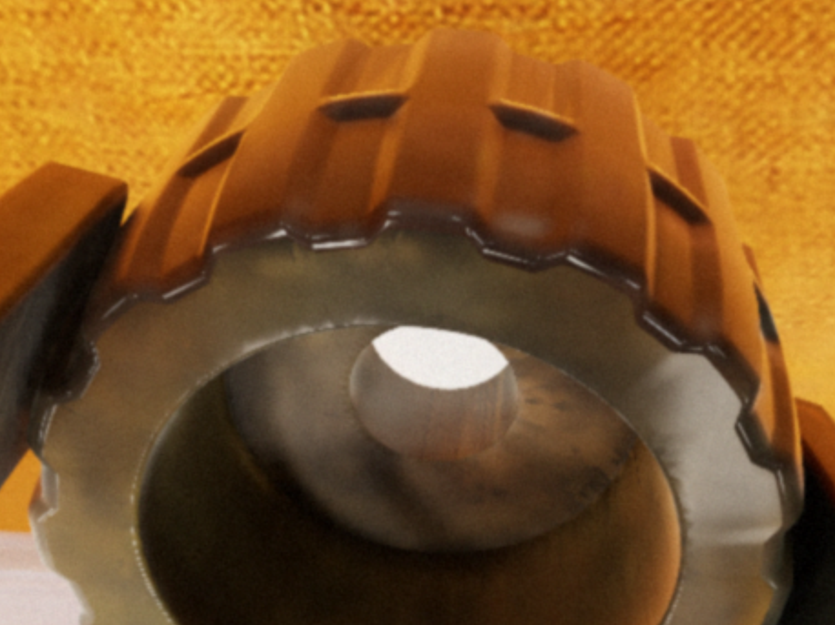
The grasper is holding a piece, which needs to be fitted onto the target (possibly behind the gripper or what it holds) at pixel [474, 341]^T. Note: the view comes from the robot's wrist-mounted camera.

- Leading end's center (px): (445, 321)
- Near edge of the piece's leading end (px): (478, 25)
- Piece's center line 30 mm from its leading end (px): (409, 539)
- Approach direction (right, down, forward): [0.05, -0.54, 0.84]
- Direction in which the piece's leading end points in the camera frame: [0.05, -0.46, 0.88]
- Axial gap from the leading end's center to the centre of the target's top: 5 mm
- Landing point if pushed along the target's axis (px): (449, 291)
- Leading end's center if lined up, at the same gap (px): (470, 371)
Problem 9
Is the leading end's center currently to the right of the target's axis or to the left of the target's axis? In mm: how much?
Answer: Left, 3 mm
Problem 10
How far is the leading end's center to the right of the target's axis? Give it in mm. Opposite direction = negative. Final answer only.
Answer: -3
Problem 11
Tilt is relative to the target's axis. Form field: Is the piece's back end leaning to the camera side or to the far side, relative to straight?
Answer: The back end leans 5° to the camera side.
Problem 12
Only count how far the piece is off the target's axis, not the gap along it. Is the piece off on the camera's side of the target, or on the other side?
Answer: the camera's side
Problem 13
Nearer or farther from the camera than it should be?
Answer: nearer
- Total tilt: 5°
